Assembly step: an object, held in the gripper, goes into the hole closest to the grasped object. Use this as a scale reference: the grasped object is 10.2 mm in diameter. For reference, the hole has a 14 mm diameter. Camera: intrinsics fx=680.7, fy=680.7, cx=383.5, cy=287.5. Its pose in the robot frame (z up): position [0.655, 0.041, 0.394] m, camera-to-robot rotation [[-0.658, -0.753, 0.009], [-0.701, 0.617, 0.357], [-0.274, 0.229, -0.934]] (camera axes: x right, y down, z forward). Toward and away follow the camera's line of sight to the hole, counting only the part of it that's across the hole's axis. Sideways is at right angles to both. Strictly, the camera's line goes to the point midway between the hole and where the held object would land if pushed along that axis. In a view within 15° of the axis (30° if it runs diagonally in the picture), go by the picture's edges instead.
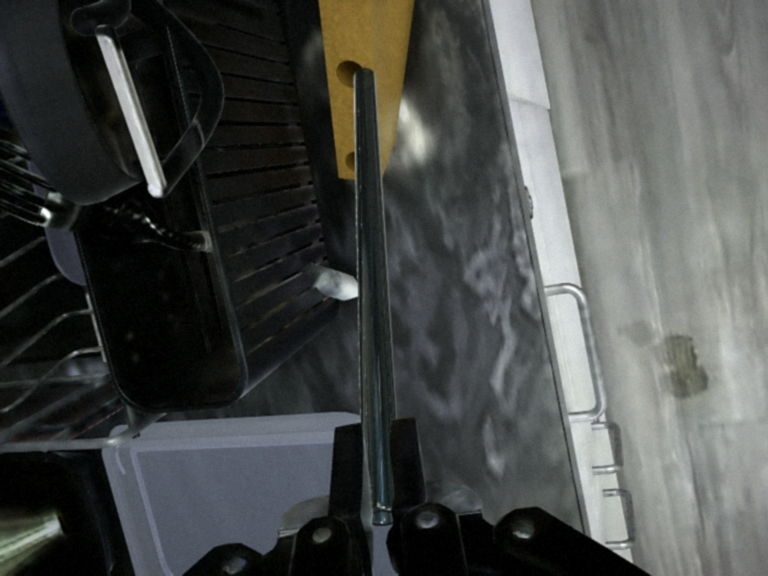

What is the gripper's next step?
Swing the object's tail end 13° to the left and 7° away from the viewer, pivoting on its leading end. Move the object 6.5 mm to the left and 3.5 mm away from the viewer. Then slide it straight in.
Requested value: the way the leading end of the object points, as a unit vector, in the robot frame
[0.58, -0.18, -0.79]
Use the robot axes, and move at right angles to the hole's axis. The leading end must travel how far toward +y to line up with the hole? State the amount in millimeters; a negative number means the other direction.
5.2
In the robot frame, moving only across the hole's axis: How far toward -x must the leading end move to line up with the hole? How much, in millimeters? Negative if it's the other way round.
-5.2
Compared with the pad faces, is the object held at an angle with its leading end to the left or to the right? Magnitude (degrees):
Right, 2°
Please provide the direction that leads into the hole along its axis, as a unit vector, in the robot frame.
[0.41, -0.37, -0.83]
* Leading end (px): (364, 77)
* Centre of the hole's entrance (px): (350, 74)
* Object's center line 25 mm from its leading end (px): (365, 107)
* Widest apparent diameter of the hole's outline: 31 px
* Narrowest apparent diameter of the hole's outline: 26 px
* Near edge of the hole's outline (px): (356, 62)
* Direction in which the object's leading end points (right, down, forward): [-0.04, -0.73, 0.68]
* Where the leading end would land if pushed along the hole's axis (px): (366, 74)
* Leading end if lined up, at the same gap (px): (349, 77)
